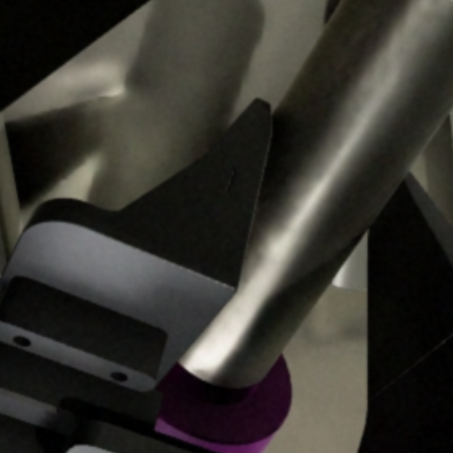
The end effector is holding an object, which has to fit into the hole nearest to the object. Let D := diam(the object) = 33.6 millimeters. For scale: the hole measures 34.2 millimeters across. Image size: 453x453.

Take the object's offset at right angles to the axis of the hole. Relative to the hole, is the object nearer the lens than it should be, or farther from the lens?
Nearer

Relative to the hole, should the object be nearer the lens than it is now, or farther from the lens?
Farther

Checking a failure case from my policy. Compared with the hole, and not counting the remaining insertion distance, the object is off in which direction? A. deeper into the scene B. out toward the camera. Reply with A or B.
B

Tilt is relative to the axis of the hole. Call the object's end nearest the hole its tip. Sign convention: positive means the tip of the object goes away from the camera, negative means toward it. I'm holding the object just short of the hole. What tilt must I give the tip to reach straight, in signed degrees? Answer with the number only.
-4

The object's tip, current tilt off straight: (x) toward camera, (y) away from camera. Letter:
y
